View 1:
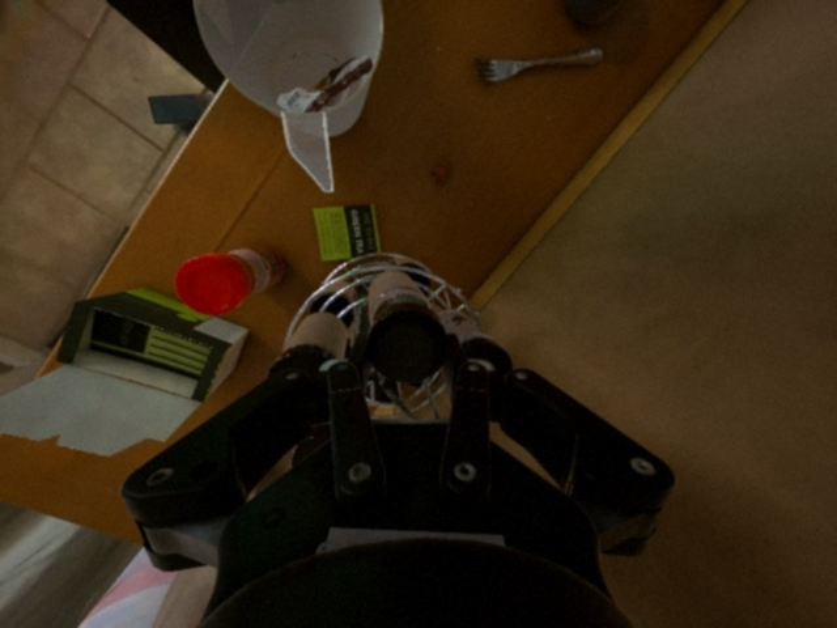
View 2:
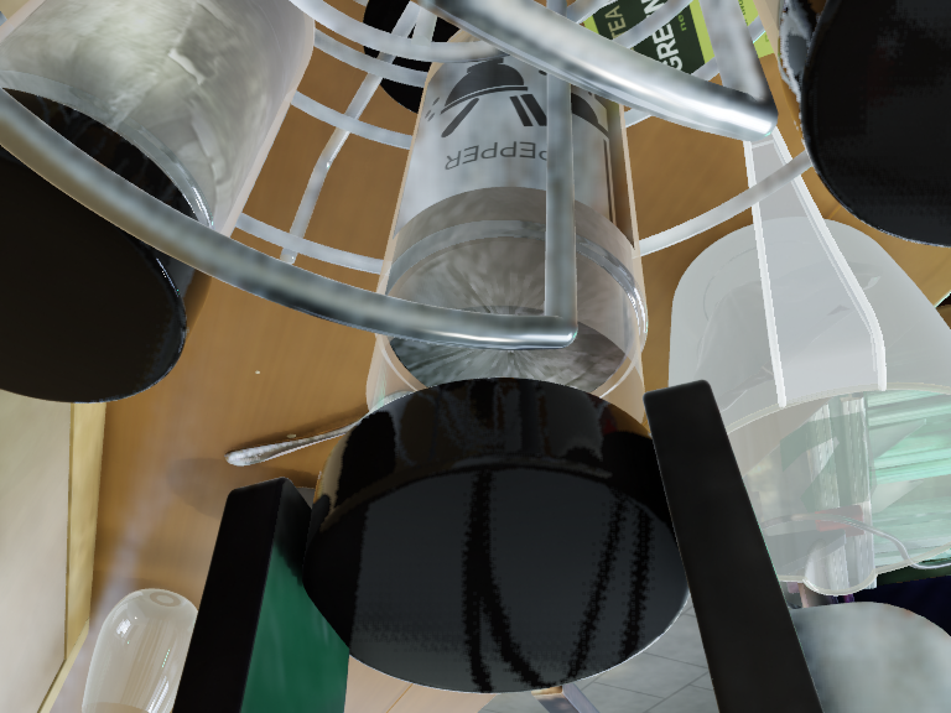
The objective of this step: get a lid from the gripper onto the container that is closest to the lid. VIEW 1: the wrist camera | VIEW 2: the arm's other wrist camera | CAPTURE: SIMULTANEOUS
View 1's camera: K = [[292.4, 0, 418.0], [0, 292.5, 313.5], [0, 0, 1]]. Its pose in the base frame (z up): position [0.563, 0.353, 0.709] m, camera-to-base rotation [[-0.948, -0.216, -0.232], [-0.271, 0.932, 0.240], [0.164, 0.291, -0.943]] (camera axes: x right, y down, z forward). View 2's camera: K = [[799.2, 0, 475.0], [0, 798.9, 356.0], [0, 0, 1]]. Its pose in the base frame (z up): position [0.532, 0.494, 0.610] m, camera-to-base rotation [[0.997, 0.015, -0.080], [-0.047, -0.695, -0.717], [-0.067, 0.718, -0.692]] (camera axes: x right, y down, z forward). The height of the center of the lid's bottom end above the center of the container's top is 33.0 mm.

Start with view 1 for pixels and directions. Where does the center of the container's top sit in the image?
(401, 317)
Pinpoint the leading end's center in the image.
(407, 338)
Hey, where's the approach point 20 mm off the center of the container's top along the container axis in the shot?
(405, 327)
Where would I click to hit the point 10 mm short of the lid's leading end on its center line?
(407, 347)
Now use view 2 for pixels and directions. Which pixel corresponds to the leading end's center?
(494, 511)
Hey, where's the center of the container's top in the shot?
(508, 338)
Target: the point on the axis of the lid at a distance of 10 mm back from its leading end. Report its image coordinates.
(497, 578)
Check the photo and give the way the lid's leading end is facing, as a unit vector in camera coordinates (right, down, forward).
[-0.02, -0.63, 0.78]
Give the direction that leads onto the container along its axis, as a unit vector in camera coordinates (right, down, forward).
[0.07, -0.72, 0.69]
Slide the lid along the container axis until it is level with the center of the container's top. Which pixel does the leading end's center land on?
(505, 328)
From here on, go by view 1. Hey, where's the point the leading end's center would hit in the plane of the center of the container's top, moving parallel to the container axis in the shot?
(401, 320)
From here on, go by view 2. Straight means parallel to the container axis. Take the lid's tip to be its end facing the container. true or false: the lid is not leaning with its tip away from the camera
false
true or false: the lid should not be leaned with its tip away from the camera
true
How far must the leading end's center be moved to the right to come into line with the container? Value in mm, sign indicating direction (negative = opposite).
0
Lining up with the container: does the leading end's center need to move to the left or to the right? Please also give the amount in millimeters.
0 mm
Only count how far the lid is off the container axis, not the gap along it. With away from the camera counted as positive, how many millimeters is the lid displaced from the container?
-2 mm
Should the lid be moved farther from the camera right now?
Yes
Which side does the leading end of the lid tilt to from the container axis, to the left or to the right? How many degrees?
Left, 4.8°
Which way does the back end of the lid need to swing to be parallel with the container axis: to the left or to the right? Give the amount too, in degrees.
Left, 4.8°
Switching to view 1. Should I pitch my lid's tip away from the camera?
Yes.
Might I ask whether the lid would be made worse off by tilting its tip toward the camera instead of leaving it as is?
Yes
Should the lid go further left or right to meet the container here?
right
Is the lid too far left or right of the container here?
left
